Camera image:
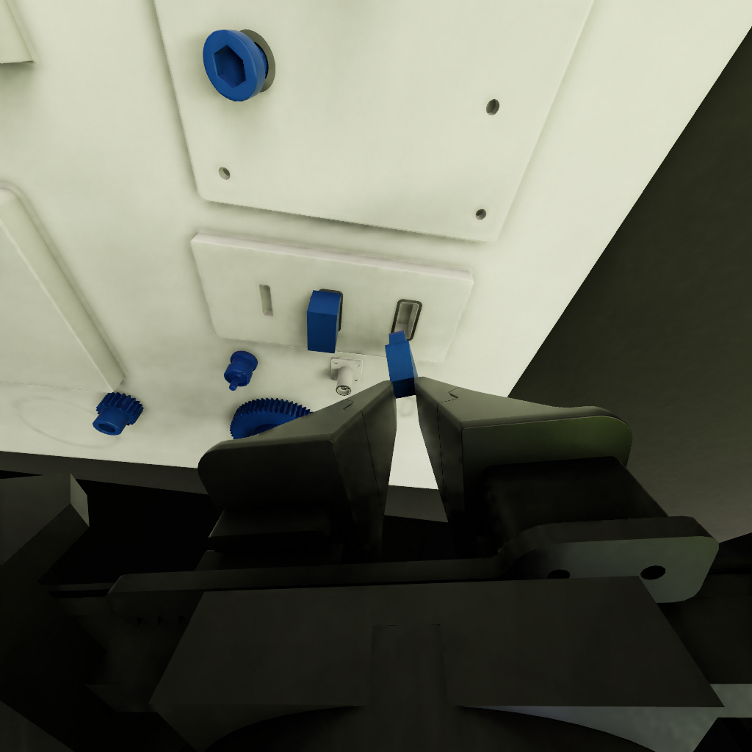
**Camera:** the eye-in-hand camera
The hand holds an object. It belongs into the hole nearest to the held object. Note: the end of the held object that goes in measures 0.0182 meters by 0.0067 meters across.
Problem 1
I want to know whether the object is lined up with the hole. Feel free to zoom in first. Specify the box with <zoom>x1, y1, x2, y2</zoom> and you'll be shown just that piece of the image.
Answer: <zoom>320, 270, 480, 430</zoom>
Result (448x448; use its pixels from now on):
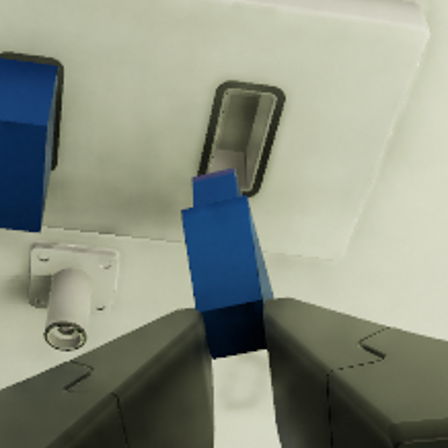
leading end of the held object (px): (226, 217)
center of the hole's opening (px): (238, 142)
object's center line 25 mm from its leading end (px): (236, 326)
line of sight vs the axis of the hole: 37°
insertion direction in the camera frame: [0.03, -0.72, 0.69]
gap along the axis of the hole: 14.3 mm
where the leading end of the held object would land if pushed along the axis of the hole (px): (224, 162)
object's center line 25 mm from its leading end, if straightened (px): (231, 335)
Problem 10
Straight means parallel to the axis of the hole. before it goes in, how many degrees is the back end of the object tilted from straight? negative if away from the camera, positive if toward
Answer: +4°
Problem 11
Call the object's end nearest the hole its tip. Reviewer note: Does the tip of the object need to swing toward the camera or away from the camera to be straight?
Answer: The tip needs to swing 4° toward the camera.
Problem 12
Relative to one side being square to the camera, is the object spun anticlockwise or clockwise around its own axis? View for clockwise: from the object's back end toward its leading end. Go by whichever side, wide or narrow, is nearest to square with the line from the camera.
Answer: anticlockwise
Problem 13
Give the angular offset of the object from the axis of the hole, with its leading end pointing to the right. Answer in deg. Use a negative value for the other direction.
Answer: -2
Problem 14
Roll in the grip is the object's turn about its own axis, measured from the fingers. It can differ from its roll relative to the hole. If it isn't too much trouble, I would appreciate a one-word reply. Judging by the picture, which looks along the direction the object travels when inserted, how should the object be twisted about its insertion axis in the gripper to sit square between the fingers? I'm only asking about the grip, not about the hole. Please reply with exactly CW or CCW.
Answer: CW
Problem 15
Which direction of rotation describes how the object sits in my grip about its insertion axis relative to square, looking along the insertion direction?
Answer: Counterclockwise
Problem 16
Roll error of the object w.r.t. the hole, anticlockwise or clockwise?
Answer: anticlockwise
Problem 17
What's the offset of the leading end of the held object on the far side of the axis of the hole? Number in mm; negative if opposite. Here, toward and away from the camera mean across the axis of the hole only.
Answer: 4.0
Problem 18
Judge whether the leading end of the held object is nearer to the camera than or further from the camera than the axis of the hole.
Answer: further
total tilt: 4°
